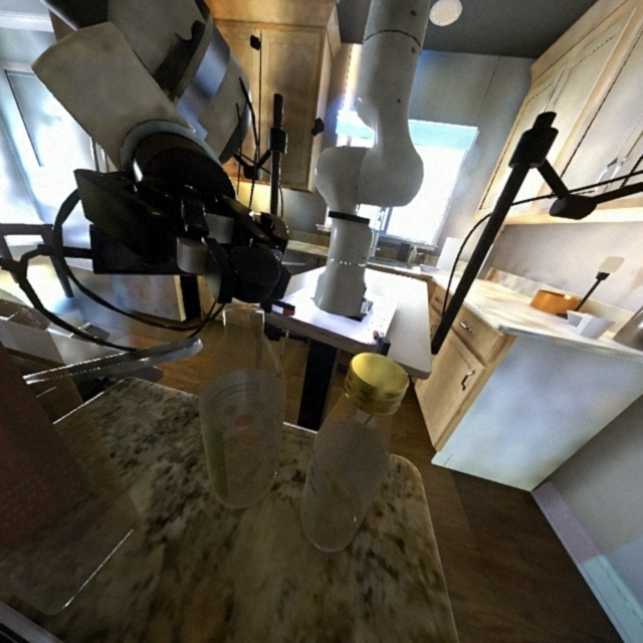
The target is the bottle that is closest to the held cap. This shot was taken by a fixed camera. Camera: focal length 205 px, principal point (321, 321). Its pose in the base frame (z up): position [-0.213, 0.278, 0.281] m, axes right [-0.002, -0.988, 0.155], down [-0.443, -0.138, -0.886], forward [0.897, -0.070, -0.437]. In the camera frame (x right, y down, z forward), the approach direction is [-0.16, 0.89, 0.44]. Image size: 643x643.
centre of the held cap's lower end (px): (247, 284)
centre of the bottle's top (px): (244, 311)
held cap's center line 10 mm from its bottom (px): (252, 273)
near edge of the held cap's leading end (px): (243, 302)
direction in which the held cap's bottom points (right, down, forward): [-0.53, 0.53, 0.67]
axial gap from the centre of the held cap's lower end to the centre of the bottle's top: 17.9 mm
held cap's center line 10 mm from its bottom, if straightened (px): (247, 268)
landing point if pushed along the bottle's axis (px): (247, 310)
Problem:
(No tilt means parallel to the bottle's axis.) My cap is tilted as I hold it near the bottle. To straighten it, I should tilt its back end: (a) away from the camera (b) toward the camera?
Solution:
a
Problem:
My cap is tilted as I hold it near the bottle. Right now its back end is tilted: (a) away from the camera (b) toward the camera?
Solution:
b
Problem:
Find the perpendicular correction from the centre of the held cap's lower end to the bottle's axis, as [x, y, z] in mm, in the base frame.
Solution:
[-1.4, 1.5, 0.0]
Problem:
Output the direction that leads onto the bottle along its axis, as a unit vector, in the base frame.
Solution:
[0.00, 0.00, -1.00]
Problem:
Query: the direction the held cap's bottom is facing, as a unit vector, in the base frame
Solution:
[0.36, 0.40, -0.84]
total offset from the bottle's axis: 2.1 mm
